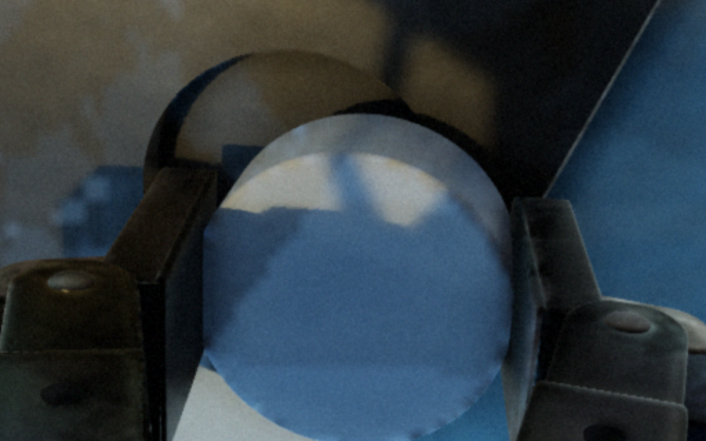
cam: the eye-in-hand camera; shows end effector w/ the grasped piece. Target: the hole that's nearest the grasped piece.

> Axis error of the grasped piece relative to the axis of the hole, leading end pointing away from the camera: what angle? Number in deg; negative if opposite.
1
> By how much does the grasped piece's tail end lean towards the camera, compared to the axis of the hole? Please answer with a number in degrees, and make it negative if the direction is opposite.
1
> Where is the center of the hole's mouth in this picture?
(292, 196)
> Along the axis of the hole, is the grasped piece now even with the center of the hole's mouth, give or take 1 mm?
no
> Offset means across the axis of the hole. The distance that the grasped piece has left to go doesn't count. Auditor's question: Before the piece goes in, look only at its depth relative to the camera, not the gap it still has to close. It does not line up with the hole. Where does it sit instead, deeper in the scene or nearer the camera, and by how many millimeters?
Deeper in the scene, 3.0 mm
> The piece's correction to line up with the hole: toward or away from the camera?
Toward
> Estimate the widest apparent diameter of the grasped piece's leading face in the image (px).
298
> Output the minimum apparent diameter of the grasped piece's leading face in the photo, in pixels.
270
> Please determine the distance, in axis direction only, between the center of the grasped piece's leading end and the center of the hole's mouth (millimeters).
6.8
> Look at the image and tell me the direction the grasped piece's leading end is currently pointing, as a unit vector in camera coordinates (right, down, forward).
[0.10, -0.39, 0.91]
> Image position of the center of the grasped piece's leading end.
(367, 257)
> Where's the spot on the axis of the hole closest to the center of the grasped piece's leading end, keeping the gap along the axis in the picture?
(286, 216)
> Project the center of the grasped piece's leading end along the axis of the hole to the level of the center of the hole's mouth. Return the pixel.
(370, 236)
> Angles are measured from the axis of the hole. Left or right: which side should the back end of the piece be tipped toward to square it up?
Right
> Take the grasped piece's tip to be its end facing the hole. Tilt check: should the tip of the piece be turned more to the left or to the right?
left
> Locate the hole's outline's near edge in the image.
(325, 54)
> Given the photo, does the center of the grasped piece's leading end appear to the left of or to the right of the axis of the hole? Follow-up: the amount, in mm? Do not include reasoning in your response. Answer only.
11.6 mm right
